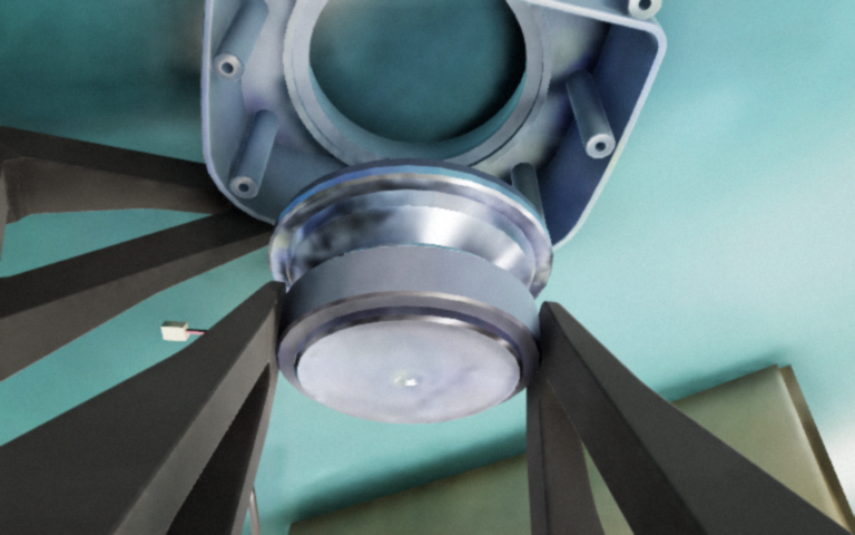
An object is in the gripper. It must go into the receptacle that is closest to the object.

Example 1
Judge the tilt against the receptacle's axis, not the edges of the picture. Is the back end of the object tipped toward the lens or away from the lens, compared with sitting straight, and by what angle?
Away from the lens, 12°
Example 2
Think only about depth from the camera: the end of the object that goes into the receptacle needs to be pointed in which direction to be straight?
Away from the camera
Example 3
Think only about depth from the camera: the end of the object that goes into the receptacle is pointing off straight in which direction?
Toward the camera
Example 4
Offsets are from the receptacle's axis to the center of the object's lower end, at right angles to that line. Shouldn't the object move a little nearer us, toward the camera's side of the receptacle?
Yes
